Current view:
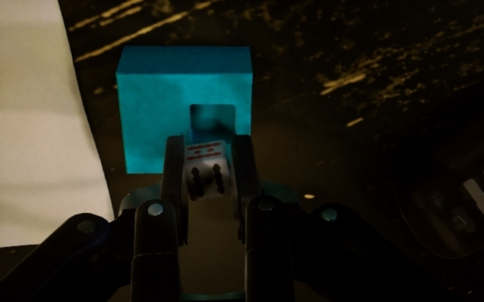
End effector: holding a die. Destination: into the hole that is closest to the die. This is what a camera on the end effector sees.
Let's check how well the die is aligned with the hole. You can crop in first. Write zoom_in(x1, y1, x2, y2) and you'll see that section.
zoom_in(130, 70, 280, 220)
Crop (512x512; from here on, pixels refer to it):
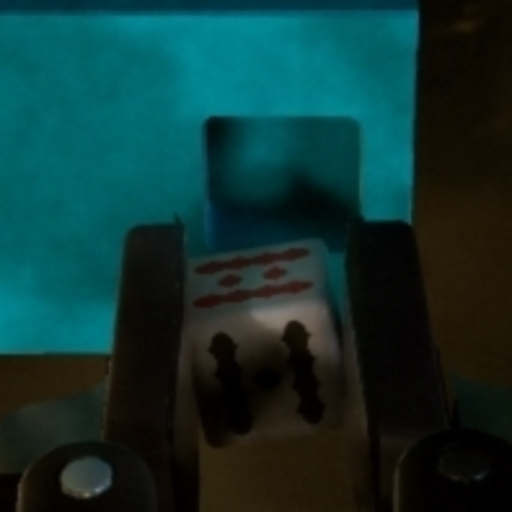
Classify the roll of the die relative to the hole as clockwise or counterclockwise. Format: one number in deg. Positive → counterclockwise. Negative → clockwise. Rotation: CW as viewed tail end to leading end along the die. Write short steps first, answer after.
Across its leading end, its midline runs from (194, 318) to (337, 295)
Matched to the hole, that would run from (192, 307) to (338, 305)
So it's rolled about 10° counterclockwise
Answer: 10
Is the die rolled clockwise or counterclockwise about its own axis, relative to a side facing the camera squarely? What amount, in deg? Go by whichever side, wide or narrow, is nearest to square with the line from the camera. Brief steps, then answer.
Across its leading end, its midline runs from (194, 318) to (337, 295)
Square to the camera, that would run from (192, 307) to (338, 305)
So it's rolled about 10° counterclockwise
Answer: counterclockwise, 10°
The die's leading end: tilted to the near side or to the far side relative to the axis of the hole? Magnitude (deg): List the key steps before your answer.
Leading end at (265, 306)
10 mm back along its center line: (266, 352)
If it were straight, that would be at (264, 360)
The difference has a component of 8.1 px to the near side
At about 7.6 px/mm, that's 8.1 / 7.6 = 1.1 mm
Its tail end leans asin(1.1 / 10) = 6° that way, so its leading end points to the far side
Answer: far side, 6°
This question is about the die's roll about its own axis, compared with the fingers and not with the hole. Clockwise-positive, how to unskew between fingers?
+9°
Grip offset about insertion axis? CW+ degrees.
-9°
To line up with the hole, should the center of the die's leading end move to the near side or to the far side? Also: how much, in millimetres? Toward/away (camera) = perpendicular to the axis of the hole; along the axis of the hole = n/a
near side, 9.5 mm
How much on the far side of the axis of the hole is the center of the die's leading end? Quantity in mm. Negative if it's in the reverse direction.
9.5
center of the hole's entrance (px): (282, 186)
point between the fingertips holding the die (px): (267, 300)
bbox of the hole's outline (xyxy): [200, 116, 364, 252]
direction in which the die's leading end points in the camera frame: [-0.06, -0.47, 0.88]
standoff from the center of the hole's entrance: 10.0 mm
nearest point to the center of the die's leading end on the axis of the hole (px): (282, 234)
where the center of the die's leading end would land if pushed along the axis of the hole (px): (267, 257)
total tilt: 6°
